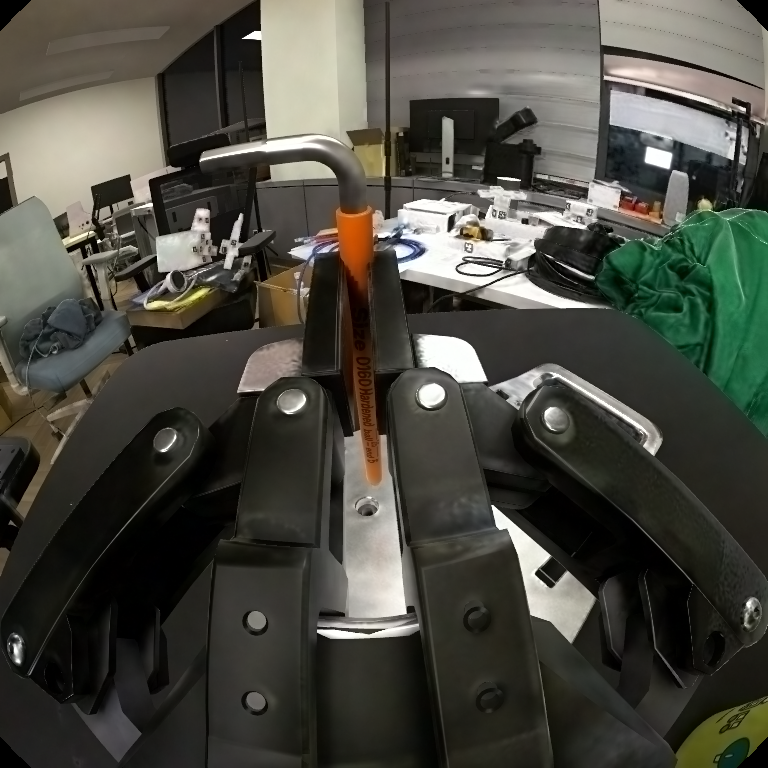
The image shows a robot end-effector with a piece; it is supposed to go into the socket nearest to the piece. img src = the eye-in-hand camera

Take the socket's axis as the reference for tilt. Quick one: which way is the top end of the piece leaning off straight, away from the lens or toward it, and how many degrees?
Toward the lens, 14°
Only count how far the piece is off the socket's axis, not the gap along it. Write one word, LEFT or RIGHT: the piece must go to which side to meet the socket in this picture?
LEFT
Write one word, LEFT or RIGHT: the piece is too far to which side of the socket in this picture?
RIGHT
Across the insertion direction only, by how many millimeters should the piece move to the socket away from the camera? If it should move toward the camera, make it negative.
-2 mm
